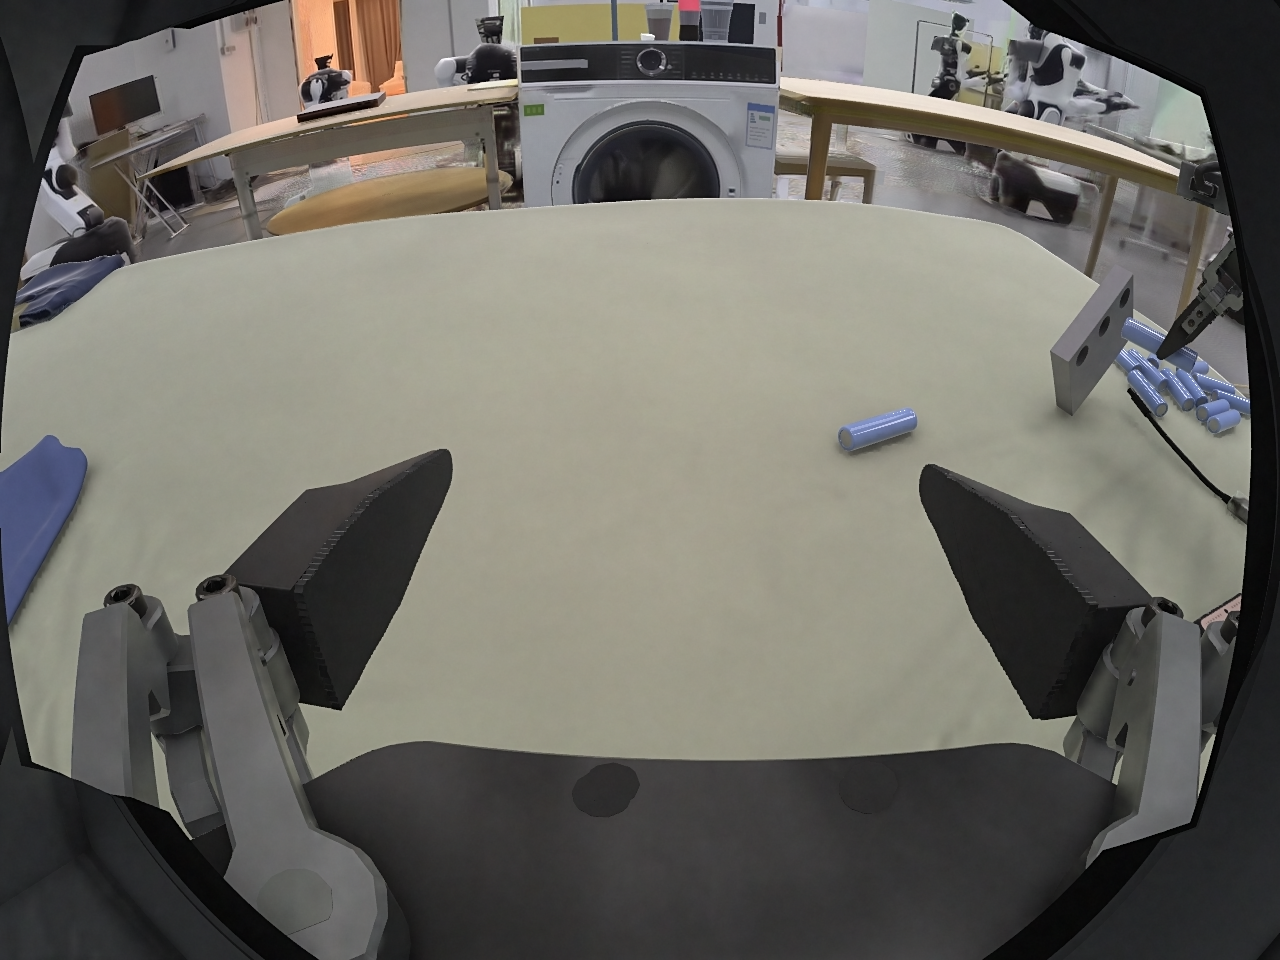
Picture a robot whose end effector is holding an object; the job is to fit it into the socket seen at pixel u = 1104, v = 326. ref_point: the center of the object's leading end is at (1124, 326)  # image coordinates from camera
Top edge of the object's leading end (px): (1128, 316)

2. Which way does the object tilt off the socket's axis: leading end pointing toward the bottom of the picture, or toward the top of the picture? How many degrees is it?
Down, 4°

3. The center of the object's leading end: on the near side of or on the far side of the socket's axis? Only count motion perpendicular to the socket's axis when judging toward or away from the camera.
Near side
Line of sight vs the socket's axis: 71°
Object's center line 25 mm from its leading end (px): (1151, 340)
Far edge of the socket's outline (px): (1107, 328)

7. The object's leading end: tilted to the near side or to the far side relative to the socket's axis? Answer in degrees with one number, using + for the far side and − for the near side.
-8

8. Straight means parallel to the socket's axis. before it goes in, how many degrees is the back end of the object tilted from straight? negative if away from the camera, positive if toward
-8°
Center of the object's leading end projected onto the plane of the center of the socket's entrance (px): (1103, 314)
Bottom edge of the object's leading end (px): (1120, 336)
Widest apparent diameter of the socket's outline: 23 px
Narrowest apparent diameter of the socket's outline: 7 px
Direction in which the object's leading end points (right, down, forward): [-0.58, -0.50, 0.64]
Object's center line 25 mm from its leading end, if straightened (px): (1150, 341)
